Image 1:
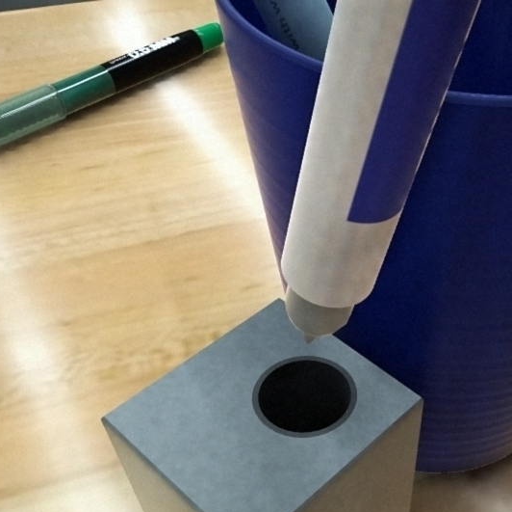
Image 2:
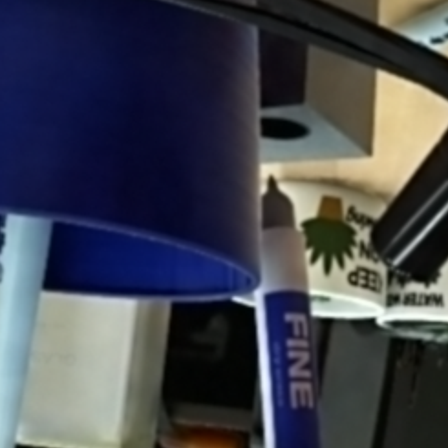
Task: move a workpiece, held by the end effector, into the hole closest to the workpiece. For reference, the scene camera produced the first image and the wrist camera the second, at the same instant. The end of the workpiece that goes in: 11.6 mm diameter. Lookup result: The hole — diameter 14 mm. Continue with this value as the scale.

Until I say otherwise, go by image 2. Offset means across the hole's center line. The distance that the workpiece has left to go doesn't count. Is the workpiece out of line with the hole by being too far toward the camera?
Yes
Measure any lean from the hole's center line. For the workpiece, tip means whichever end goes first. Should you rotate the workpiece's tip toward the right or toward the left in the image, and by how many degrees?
Toward the right, 10°
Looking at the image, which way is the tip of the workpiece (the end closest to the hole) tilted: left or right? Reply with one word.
left
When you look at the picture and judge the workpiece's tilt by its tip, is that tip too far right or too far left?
The tip is too far left.
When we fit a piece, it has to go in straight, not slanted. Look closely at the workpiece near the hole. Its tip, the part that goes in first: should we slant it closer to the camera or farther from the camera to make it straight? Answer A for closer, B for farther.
A
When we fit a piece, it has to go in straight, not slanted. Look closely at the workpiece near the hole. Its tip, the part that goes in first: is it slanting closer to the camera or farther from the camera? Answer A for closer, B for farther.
B
